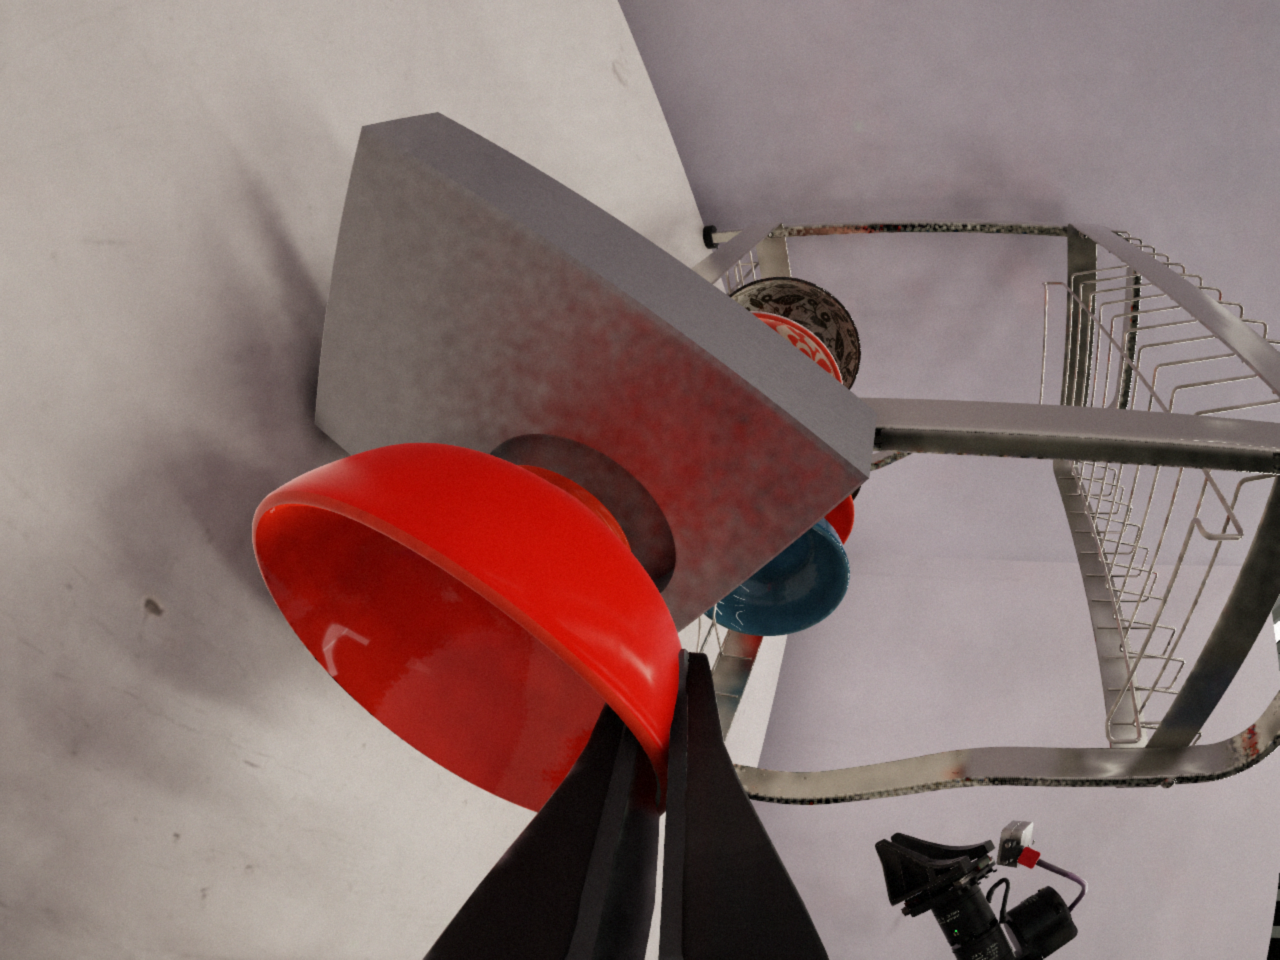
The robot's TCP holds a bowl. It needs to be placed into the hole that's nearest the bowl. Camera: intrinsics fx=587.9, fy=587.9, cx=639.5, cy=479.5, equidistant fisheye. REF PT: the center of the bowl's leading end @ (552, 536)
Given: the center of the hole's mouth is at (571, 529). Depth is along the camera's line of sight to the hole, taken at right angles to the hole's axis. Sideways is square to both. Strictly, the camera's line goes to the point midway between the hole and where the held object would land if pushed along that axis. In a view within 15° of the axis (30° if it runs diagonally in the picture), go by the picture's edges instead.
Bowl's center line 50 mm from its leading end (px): (451, 673)
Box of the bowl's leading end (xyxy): [478, 462, 634, 600]
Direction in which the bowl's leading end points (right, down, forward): [0.38, -0.57, 0.73]
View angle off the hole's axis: 51 degrees
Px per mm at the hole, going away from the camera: 2.2
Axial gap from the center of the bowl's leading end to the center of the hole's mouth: 4.1 mm
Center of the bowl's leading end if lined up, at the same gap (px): (564, 538)
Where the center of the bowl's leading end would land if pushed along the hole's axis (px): (559, 527)

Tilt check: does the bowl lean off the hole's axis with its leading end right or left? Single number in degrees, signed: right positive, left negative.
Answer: 0

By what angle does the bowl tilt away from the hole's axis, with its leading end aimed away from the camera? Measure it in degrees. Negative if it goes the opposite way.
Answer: 0

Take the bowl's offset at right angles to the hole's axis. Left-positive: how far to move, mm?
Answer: -2.9 mm

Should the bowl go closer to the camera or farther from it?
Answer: Closer

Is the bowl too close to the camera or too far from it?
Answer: Too far
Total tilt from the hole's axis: 0 degrees
